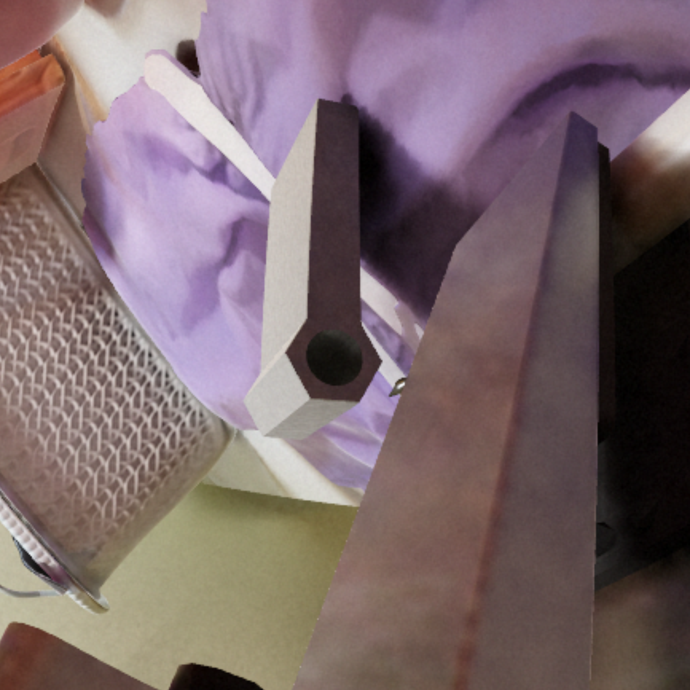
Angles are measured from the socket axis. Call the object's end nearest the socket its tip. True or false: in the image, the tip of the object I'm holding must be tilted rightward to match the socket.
True

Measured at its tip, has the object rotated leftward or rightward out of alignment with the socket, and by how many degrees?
Leftward, 5°

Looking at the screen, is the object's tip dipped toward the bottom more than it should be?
Yes

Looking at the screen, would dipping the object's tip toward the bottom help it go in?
No

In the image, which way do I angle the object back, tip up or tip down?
Tip up

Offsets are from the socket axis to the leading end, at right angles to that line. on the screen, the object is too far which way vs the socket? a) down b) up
a

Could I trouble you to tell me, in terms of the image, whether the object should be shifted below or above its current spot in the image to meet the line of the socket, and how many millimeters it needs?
Above, 6.3 mm

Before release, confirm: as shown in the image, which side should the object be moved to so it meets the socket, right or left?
Left

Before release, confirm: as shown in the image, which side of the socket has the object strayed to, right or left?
Right
